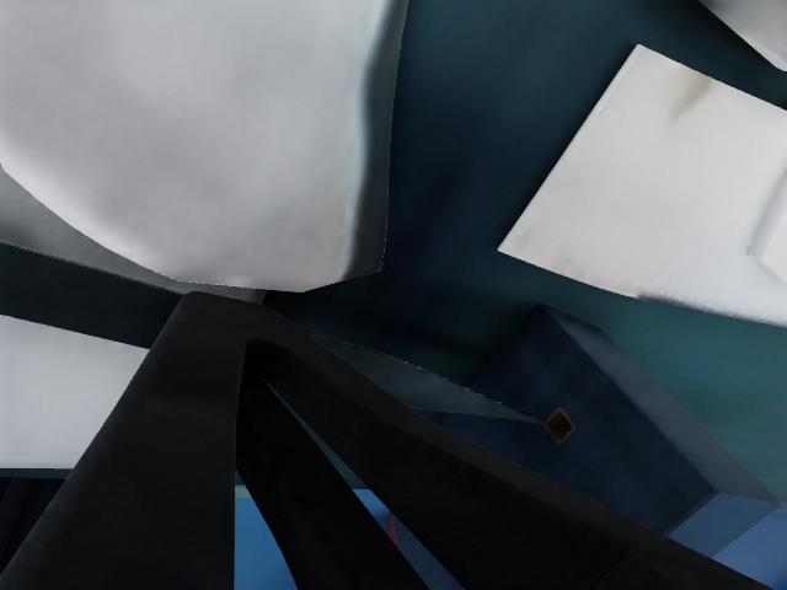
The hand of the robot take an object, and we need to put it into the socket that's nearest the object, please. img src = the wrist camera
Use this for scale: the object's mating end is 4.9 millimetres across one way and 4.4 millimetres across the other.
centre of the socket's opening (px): (559, 425)
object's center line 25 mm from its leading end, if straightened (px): (462, 401)
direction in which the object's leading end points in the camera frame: [0.82, 0.31, 0.48]
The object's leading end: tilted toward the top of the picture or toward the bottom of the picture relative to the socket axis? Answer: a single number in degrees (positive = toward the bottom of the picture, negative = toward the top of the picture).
1
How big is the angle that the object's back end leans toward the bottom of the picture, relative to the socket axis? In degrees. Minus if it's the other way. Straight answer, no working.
-1
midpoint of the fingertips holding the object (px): (213, 331)
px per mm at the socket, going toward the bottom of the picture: 4.2
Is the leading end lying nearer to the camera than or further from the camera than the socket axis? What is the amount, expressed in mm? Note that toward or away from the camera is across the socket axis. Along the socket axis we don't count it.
4.5 mm further
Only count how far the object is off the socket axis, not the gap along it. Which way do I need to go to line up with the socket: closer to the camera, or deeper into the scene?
Closer to the camera.
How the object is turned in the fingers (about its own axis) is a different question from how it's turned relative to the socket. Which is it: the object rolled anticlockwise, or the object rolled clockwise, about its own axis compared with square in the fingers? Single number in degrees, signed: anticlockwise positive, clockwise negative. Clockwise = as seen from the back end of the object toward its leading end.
22
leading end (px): (538, 419)
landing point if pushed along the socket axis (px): (544, 421)
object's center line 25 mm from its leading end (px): (462, 399)
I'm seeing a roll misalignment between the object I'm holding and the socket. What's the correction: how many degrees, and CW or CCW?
26° CW
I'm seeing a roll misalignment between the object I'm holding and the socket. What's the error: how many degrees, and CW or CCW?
26° CCW
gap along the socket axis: 2.1 mm
